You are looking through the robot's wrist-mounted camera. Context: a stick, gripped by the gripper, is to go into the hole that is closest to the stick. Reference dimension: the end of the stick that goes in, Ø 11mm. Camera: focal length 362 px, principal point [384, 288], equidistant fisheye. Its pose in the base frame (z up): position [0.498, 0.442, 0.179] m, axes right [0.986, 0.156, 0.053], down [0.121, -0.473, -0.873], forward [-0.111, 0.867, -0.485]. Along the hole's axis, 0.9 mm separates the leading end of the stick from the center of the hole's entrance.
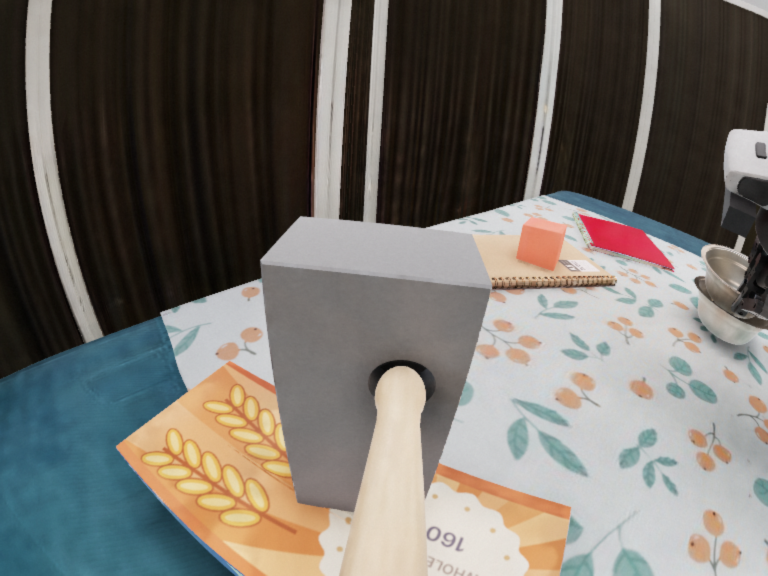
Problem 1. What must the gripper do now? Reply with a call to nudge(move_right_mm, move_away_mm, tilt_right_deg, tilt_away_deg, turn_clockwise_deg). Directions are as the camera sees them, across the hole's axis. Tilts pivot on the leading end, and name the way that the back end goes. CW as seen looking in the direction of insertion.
nudge(0.1, 5.7, 1, -8, 0)
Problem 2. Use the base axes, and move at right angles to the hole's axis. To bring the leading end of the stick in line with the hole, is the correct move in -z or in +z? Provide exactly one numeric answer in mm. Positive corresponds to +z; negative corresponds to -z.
-5.7
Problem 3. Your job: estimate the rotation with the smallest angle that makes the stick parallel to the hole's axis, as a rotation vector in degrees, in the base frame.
[-8, -1, 0]
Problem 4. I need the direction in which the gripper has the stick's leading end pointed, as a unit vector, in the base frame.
[-0.07, 0.99, 0.13]
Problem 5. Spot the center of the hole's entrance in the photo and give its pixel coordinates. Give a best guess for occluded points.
[401, 385]
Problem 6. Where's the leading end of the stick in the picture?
[402, 370]
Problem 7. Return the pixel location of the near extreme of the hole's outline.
[403, 359]
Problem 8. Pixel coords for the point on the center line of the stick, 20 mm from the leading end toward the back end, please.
[396, 446]
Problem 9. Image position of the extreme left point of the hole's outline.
[367, 383]
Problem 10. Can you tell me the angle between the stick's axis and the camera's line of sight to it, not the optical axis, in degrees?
49
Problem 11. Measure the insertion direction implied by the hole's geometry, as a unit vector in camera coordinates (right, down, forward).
[0.08, -0.48, 0.87]
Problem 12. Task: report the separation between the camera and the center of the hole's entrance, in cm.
8.9 cm
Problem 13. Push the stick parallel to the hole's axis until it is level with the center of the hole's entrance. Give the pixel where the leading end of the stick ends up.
[402, 368]
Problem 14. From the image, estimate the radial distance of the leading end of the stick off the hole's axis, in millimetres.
5.7
